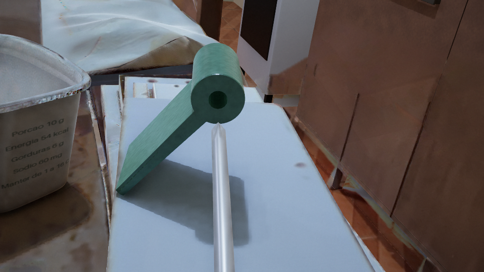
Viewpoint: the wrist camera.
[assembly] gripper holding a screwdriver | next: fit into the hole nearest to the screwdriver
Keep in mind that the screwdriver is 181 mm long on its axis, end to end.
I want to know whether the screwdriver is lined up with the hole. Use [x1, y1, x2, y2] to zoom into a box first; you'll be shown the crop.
[160, 70, 270, 180]
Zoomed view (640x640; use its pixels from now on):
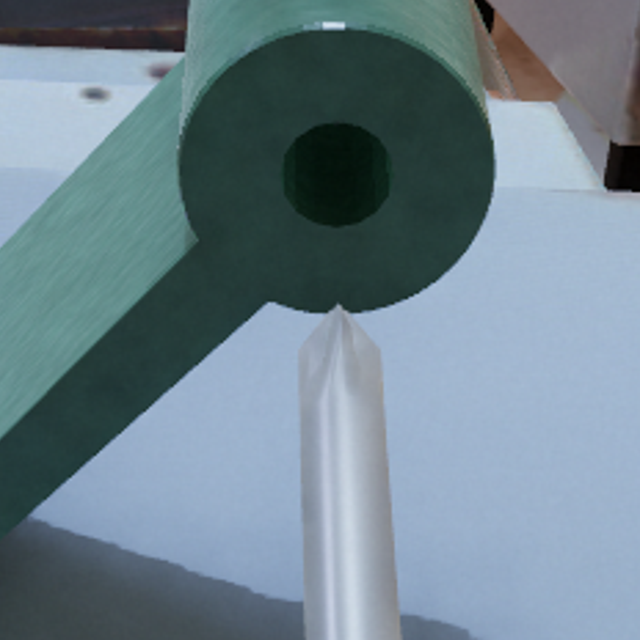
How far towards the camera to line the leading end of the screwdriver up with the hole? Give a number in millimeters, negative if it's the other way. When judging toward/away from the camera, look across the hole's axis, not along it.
-2
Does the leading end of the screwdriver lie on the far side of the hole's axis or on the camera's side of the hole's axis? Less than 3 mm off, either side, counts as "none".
none
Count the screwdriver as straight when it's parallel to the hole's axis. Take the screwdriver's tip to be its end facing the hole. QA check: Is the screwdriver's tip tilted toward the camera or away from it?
The tip is tilted 5° toward the camera.
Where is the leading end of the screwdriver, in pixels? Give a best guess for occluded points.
[338, 309]
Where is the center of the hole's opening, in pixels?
[336, 175]
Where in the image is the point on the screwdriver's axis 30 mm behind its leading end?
[350, 618]
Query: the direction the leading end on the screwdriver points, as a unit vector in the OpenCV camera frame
[-0.06, -0.55, 0.83]
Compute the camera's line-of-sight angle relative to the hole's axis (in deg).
24 deg
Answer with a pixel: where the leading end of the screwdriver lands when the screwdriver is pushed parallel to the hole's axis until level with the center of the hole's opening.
[331, 152]
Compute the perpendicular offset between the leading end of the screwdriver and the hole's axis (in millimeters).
2 mm
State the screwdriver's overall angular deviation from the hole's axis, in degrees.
5 deg
